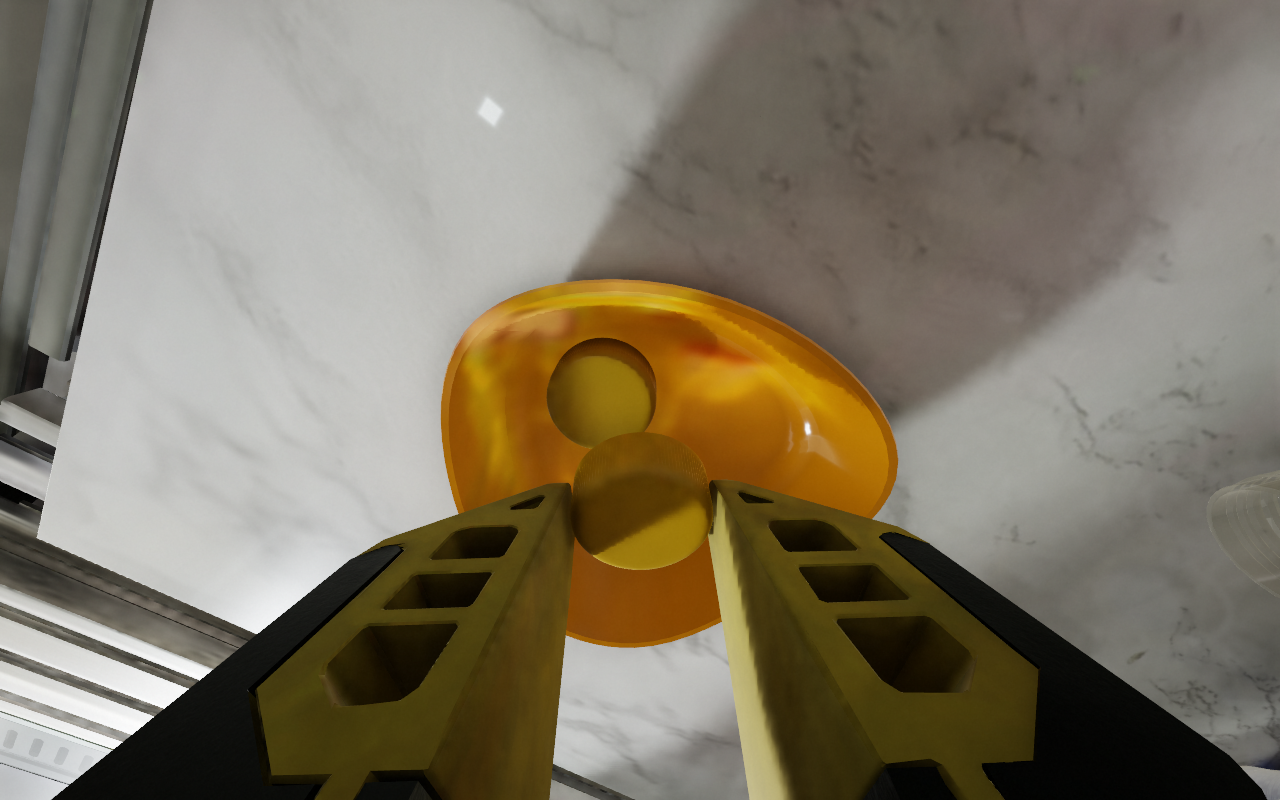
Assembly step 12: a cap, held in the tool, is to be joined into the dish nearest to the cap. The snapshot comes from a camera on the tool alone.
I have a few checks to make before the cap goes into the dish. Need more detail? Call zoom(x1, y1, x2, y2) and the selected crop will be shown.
zoom(330, 0, 1110, 780)
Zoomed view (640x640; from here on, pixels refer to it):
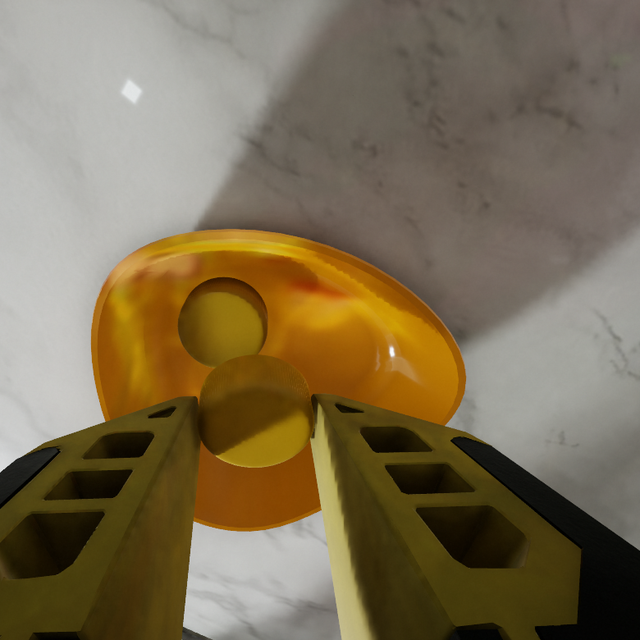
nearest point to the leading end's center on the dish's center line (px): (270, 416)
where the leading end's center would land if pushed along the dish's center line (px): (255, 385)
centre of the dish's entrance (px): (269, 403)
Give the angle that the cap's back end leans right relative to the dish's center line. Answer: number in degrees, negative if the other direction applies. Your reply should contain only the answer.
+1.5
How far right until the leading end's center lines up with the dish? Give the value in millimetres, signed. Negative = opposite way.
+4.2
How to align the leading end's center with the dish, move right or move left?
right
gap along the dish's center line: 6.5 mm
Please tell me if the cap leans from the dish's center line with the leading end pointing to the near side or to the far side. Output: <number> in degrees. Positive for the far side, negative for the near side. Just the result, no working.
-8.1
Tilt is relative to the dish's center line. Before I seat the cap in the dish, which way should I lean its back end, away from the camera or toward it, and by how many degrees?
Toward the camera, by 8.1 degrees.
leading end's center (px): (254, 398)
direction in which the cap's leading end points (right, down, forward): [-0.02, -0.51, 0.86]
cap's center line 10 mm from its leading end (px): (255, 425)
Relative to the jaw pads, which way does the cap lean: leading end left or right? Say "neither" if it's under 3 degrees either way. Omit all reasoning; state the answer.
neither
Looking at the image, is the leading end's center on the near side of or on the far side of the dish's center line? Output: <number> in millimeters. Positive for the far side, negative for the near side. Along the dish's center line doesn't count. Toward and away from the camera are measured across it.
-6.2
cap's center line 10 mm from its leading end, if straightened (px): (254, 421)
